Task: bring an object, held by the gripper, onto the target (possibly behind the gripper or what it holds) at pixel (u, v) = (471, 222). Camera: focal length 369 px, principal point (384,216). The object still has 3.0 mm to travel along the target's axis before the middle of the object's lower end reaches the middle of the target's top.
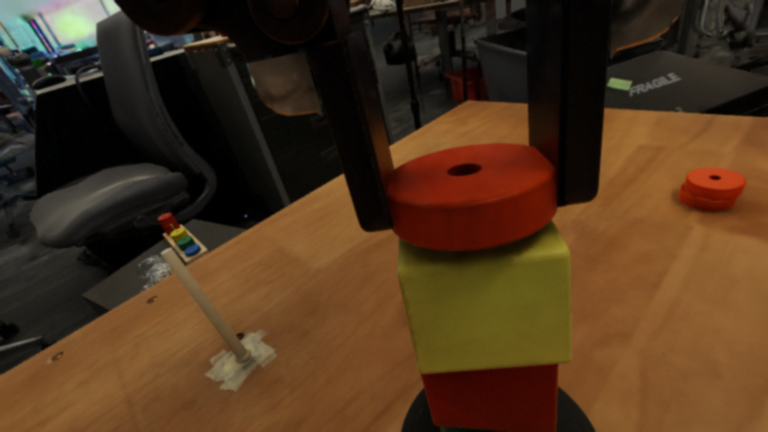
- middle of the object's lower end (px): (469,210)
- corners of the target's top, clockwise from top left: (399,202), (531,181), (572,250), (395,273)
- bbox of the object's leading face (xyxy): [390, 180, 558, 254]
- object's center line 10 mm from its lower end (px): (463,169)
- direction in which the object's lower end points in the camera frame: [0.20, 0.89, 0.41]
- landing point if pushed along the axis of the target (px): (470,221)
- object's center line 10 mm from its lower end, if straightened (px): (464,171)
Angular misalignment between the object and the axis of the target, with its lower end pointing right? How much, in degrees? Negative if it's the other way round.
0
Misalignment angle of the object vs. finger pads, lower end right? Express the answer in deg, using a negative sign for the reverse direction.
0
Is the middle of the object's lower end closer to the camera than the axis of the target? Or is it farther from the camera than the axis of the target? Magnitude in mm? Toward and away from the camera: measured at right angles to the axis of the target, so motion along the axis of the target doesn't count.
farther, 0.3 mm
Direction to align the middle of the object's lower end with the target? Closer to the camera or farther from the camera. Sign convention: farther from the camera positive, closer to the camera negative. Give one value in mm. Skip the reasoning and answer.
-0.3
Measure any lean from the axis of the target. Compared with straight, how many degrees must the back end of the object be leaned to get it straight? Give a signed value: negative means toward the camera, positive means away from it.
-8°
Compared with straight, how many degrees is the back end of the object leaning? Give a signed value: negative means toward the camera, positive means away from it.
+8°
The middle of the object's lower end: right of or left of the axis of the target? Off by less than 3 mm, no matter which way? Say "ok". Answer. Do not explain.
ok
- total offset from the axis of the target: 0.3 mm
